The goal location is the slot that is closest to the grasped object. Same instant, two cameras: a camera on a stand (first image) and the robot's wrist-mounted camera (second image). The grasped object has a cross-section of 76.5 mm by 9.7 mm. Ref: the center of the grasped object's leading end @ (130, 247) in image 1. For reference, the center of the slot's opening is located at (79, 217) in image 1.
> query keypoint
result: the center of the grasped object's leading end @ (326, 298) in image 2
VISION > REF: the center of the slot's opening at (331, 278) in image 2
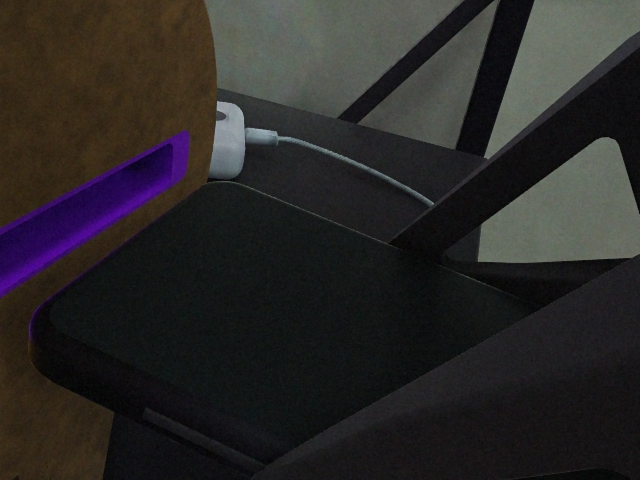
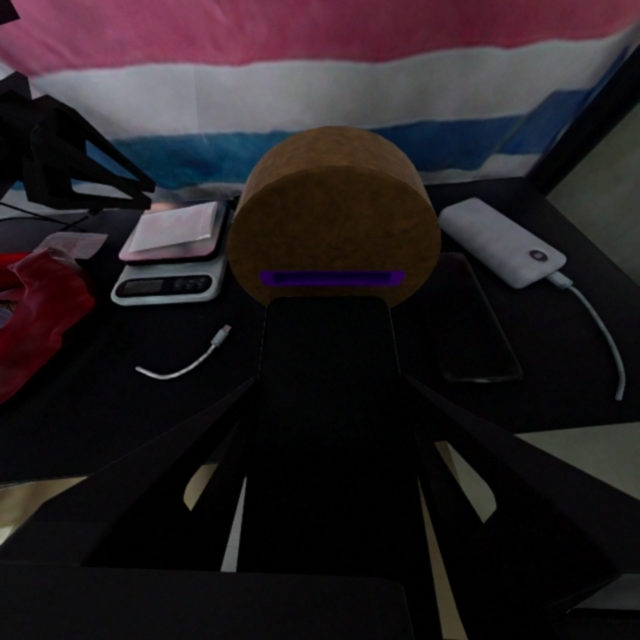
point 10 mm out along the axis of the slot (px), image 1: (118, 231)
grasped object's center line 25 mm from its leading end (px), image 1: (235, 292)
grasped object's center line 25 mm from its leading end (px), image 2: (327, 335)
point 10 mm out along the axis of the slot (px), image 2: (331, 290)
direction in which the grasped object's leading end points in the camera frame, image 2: [-0.01, -0.92, 0.39]
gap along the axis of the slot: 15.2 mm
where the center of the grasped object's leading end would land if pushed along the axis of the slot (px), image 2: (326, 279)
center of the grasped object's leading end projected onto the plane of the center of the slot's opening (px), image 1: (70, 224)
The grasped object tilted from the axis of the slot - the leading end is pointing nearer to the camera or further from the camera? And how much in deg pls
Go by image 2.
5° nearer
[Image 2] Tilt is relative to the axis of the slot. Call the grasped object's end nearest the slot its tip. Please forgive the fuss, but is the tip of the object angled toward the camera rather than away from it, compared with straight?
Yes
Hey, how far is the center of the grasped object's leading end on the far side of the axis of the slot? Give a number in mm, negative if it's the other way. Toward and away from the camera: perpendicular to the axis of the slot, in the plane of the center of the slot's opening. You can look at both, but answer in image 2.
0.5
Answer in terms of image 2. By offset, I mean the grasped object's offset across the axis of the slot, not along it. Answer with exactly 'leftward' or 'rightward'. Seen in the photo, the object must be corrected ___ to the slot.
rightward
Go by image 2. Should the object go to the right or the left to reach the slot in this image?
The right
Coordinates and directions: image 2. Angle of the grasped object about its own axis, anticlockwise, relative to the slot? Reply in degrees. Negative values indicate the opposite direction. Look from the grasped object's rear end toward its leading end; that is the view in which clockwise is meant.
0
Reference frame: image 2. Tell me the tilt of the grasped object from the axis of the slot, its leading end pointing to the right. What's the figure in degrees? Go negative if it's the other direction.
-1
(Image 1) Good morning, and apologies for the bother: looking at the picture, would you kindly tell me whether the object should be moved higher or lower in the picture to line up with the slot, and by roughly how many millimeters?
Higher, by 2.2 mm
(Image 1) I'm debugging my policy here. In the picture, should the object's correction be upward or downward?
Upward
